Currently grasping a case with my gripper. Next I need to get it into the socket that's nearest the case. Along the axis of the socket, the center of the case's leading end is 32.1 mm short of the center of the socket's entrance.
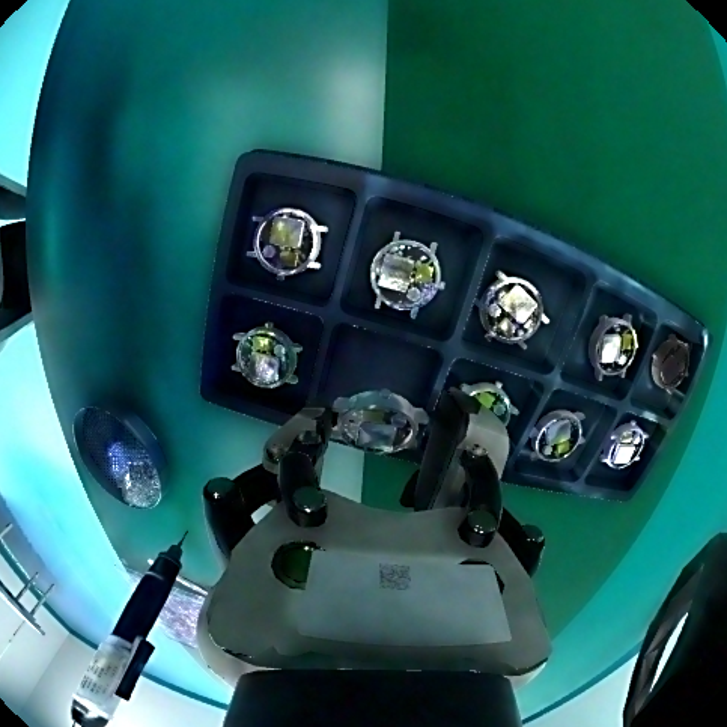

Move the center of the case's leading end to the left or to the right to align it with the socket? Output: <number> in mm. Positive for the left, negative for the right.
+2.8
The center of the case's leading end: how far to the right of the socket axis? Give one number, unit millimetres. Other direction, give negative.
+2.8
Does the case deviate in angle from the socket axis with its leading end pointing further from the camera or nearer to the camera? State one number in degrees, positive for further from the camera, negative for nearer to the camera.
-21
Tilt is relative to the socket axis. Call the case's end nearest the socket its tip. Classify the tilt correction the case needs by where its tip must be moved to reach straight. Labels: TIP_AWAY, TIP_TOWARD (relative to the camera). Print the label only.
TIP_AWAY
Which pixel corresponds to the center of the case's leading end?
(378, 415)
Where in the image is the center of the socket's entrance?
(375, 388)
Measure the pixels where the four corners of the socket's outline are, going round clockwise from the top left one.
(335, 320), (446, 352), (409, 447), (311, 420)
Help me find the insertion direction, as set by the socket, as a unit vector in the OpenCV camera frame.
[0.10, -0.33, 0.94]
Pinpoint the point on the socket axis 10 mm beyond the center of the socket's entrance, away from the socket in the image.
(374, 396)
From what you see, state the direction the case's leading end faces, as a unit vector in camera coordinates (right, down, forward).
[0.09, -0.64, 0.76]
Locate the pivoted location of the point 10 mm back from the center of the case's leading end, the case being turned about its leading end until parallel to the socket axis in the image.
(377, 426)
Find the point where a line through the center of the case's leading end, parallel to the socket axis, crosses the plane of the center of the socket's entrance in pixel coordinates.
(380, 388)
